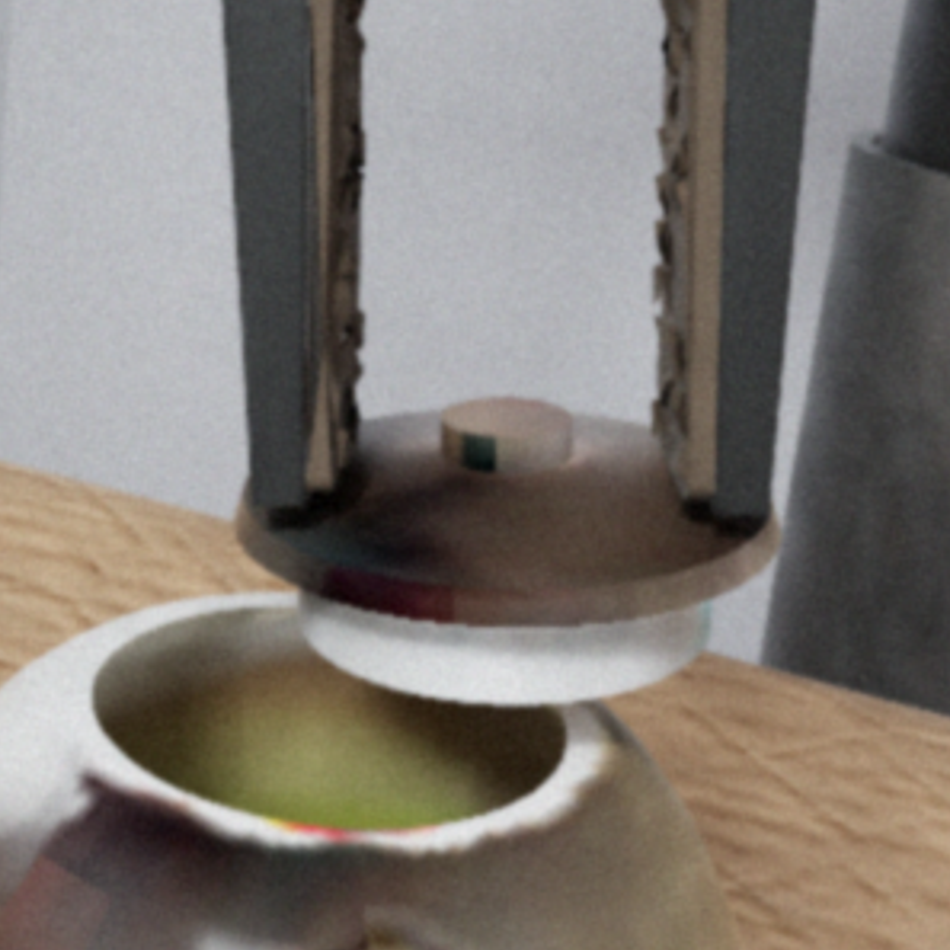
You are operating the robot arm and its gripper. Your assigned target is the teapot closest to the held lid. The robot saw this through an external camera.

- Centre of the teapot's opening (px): [330, 704]
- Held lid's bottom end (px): [503, 611]
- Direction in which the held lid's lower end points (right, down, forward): [0.00, 0.97, 0.24]
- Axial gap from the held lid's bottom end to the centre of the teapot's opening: 7 mm
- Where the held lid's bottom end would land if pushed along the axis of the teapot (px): [492, 688]
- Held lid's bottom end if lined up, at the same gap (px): [340, 624]
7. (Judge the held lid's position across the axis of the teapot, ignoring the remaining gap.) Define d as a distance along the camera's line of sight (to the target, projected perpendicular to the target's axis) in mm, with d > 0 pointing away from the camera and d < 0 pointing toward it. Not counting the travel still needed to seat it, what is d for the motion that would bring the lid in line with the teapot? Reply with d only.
-7
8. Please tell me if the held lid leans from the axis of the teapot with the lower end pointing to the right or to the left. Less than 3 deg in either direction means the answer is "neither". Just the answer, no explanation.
Right
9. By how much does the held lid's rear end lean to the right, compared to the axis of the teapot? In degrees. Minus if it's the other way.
-6
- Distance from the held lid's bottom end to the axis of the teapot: 15 mm
